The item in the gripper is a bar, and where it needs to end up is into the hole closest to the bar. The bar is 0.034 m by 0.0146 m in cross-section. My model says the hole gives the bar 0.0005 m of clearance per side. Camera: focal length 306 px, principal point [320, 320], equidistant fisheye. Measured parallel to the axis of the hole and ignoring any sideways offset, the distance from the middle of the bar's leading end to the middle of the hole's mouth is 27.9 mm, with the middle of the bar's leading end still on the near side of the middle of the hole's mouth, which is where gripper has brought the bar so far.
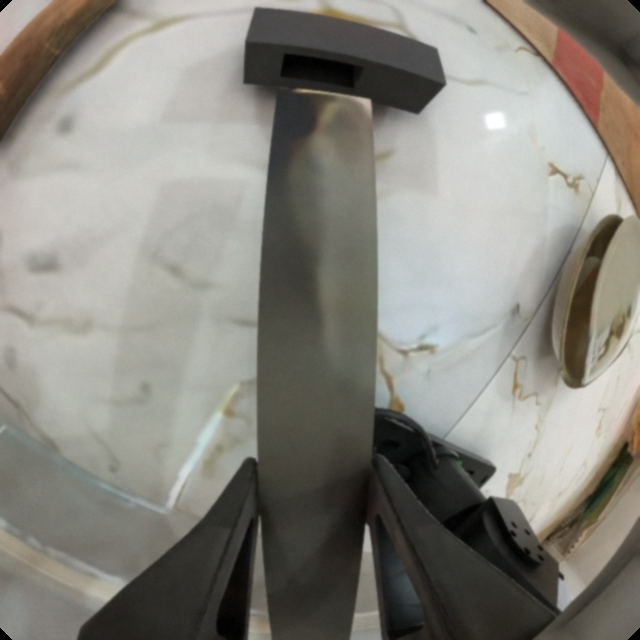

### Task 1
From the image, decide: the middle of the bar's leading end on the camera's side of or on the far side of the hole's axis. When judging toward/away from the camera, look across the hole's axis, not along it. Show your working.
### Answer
Leading end at [322, 103], hole at [321, 70]
Gap along the axis ≈ 27.9 mm
Pushed straight in, it lands at [323, 58]
Its miss has a component of 12.0 px towards the camera
Scale that way ≈ 1.54 px/mm
Offset = 12.0 / 1.54 = 7.8 mm
Answer: Camera's side
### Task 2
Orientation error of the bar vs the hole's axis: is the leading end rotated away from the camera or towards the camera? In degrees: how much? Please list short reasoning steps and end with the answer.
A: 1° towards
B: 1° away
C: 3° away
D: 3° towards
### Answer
Leading end at [322, 103]
50 mm back along its center line: [318, 220]
If it were straight, that would be at [318, 223]
The difference has a component of 2.1 px towards the camera
At about 0.97 px/mm, that's 2.1 / 0.97 = 2.2 mm
Its back end leans asin(2.2 / 50) = 3° that way, so its leading end points away from the camera
Answer: C
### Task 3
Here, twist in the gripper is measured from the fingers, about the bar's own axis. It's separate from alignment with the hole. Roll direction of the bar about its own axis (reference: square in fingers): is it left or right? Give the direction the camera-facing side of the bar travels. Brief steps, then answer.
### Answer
Across its leading end, its midline runs from [276, 100] to [365, 110]
Square in the fingers, that would run from [277, 103] to [366, 107]
So it's rolled about 7° right
Answer: Right
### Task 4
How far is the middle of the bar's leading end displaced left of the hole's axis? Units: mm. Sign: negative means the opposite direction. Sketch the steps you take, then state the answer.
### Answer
Leading end at [322, 103], hole at [321, 70]
Gap along the axis ≈ 27.9 mm
Pushed straight in, it lands at [323, 58]
Its miss has a component of 1.5 px right
Scale that way ≈ 2.34 px/mm
Offset = 1.5 / 2.34 = 0.6 mm
Answer: -0.6
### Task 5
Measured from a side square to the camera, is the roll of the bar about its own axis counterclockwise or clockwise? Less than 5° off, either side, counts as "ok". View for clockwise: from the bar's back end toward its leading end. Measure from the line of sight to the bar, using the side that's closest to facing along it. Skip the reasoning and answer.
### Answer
Clockwise
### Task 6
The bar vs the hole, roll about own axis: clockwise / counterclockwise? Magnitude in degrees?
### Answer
Counterclockwise, 4°
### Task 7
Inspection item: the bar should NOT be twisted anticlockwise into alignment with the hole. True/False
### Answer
True
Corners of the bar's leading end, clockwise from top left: [277, 87], [371, 98], [360, 121], [276, 111]
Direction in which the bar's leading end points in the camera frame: [0.02, -1.00, 0.04]
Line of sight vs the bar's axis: 47°
